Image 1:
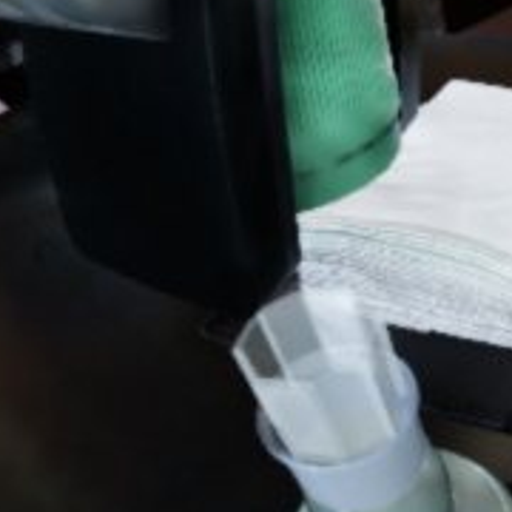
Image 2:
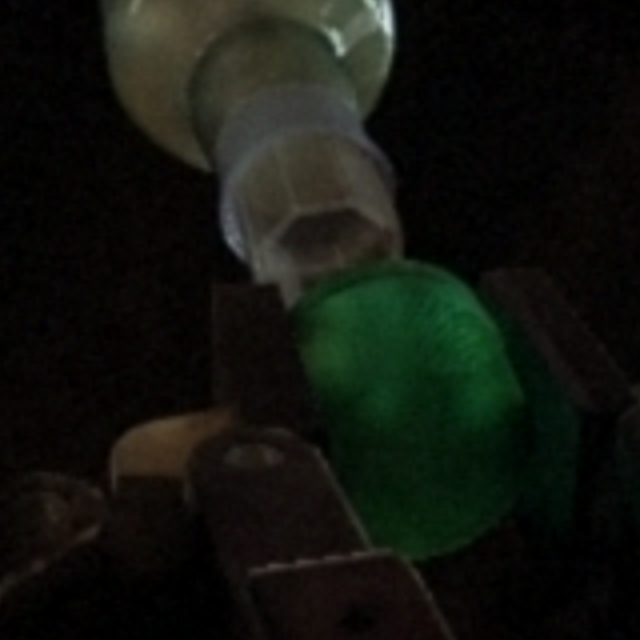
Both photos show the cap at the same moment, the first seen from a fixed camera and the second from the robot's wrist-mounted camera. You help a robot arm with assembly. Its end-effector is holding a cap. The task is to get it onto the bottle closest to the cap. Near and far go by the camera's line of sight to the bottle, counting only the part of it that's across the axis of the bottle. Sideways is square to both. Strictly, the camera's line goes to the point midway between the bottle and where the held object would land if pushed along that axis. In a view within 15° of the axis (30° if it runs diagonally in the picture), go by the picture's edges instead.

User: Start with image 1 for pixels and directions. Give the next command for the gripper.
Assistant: Swing the cap's rear end 3 deg left, pivoting on its leading end. Shift the cap 4.7 mm left and 4.2 mm farther from the camera. Then guide it straight on.
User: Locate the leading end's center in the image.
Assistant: (283, 157)
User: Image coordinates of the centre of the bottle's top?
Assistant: (305, 334)
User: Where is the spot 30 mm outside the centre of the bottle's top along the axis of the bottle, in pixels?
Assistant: (230, 134)
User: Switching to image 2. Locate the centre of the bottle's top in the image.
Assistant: (329, 266)
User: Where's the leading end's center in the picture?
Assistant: (380, 355)
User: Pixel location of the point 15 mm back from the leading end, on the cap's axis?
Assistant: (406, 436)
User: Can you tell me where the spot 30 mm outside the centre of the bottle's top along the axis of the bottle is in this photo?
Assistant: (379, 414)
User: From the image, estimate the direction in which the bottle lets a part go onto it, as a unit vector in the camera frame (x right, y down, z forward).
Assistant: [-0.06, -0.48, 0.87]
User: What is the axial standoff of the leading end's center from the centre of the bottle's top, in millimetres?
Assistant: 27.3
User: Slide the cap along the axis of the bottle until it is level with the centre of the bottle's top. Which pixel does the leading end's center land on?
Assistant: (333, 224)
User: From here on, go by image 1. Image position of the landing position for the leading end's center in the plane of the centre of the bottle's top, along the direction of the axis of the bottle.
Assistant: (347, 342)
